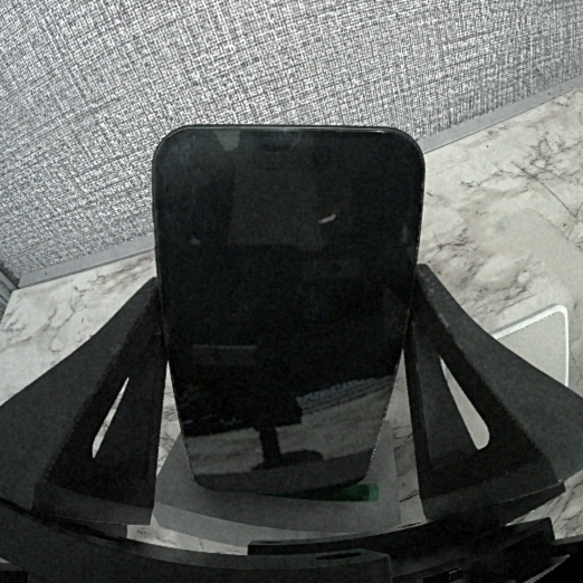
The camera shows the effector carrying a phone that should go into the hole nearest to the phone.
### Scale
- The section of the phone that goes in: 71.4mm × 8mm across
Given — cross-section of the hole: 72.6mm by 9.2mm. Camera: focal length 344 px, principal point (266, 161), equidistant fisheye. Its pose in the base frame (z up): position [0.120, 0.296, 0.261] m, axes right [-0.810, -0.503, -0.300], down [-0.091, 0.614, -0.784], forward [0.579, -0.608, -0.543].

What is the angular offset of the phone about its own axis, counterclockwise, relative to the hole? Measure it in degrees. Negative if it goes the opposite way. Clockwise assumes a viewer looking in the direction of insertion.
10

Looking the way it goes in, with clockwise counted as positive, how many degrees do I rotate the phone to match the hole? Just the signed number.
+10

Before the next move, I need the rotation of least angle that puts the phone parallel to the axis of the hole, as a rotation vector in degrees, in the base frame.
[-2, -2, -1]

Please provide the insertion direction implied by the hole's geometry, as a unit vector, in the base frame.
[0.00, 0.53, -0.85]

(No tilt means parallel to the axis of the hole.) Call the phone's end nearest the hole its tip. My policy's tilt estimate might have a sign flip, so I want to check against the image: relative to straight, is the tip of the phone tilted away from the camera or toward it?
The tip is tilted toward the camera.

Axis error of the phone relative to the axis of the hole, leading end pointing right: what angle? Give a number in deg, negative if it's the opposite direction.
1

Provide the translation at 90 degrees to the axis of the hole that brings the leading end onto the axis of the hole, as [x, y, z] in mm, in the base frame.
[-1.7, -0.7, -0.5]
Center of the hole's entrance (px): (284, 489)
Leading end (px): (279, 488)
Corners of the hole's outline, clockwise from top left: (204, 467), (368, 484), (369, 501), (198, 482)
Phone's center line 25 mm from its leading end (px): (281, 457)
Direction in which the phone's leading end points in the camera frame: [-0.01, 1.00, 0.08]
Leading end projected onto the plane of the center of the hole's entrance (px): (279, 488)
